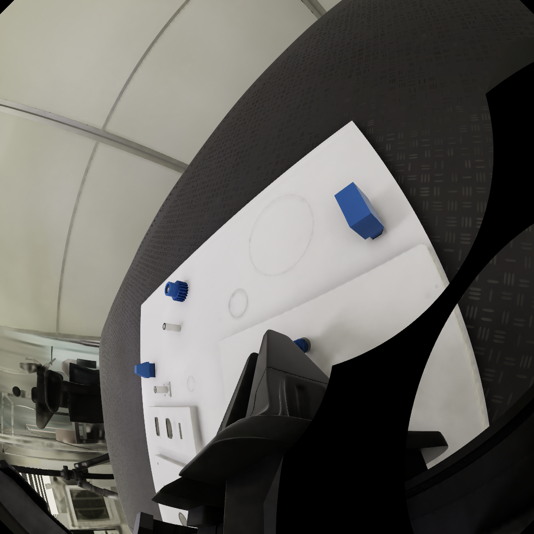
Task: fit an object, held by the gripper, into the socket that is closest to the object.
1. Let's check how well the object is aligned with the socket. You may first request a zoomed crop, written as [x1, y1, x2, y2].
[240, 290, 340, 390]
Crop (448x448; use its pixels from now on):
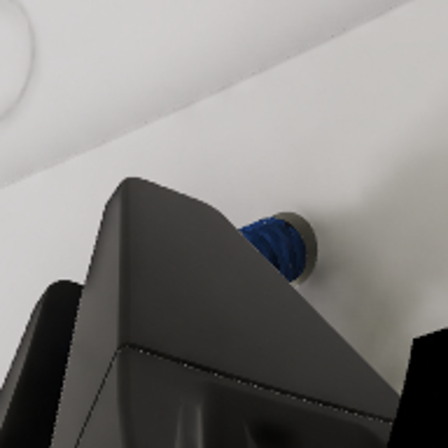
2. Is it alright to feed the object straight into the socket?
Not yet. Tilt the object's back end 14° up in the image and 7° away from the camera, pivoting on its leading end. Then guide it straight in.
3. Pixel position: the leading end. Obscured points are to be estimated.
x=275, y=250
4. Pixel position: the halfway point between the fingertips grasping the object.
x=131, y=259
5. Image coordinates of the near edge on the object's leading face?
x=307, y=249
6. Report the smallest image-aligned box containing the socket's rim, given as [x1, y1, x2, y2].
[254, 212, 316, 288]
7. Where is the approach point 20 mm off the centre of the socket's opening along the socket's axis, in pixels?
x=169, y=248
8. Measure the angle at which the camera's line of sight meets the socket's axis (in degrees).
37°
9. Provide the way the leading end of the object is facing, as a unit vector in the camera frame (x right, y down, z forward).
[0.60, 0.02, 0.80]
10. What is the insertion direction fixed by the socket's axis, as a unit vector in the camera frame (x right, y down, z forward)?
[0.70, 0.24, 0.67]
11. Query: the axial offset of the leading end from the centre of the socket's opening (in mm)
1.7 mm
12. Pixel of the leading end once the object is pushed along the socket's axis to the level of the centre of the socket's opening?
x=284, y=250
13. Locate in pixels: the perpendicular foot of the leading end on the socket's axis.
x=276, y=250
